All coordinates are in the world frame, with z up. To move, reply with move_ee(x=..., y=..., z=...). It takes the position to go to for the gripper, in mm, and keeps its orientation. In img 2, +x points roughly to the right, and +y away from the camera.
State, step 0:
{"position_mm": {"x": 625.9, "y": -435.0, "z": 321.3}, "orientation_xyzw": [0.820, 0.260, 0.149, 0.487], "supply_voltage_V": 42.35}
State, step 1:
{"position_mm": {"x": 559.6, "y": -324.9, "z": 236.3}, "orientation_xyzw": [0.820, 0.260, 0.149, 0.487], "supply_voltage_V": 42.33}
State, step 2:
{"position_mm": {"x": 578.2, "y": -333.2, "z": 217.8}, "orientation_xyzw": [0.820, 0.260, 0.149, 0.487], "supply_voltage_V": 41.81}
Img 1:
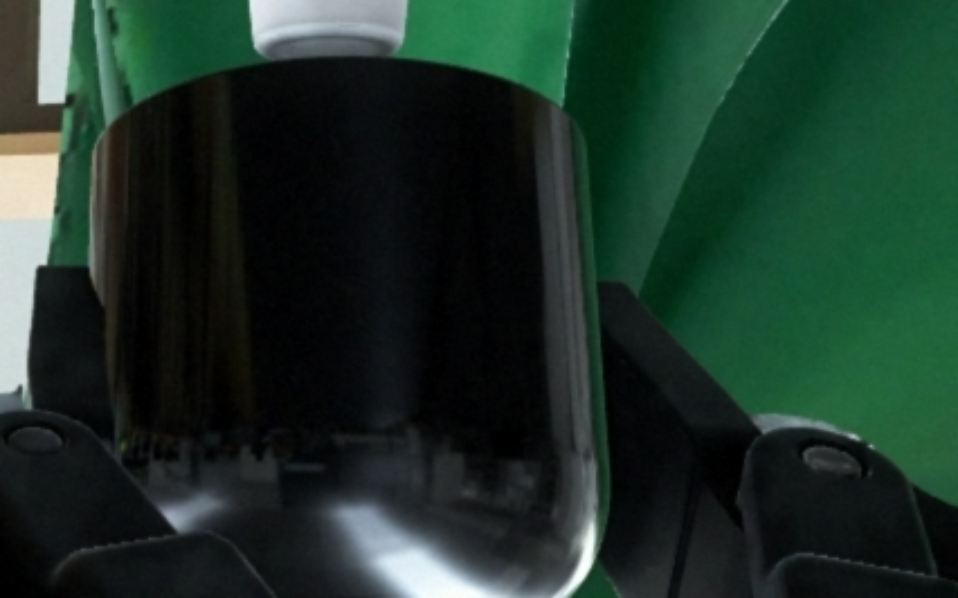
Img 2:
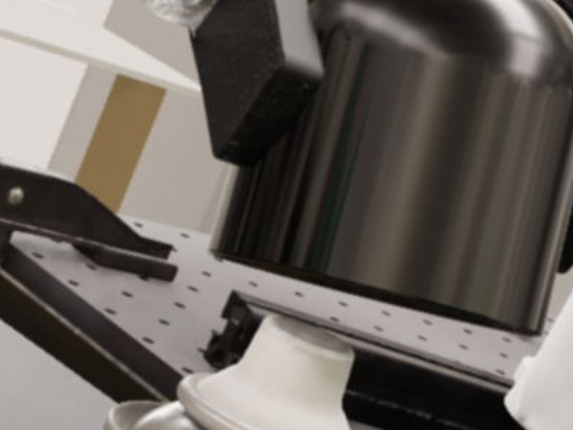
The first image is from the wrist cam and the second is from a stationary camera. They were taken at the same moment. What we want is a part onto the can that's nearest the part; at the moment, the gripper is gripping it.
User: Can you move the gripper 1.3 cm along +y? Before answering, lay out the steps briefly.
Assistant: Now at {"x": 578.2, "y": -333.2, "z": 217.8}
Move by {"x": 0.0, "y": 13.0, "z": 0.0}
x: 578.2 + 0.0 = 578.2
y: -333.2 + 13.0 = -320.2
z: 217.8 + 0.0 = 217.8
Final answer: move_ee(x=578.2, y=-320.2, z=217.8)

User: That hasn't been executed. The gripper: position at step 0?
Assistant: {"x": 625.9, "y": -435.0, "z": 321.3}

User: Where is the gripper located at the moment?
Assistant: {"x": 578.2, "y": -333.2, "z": 217.8}
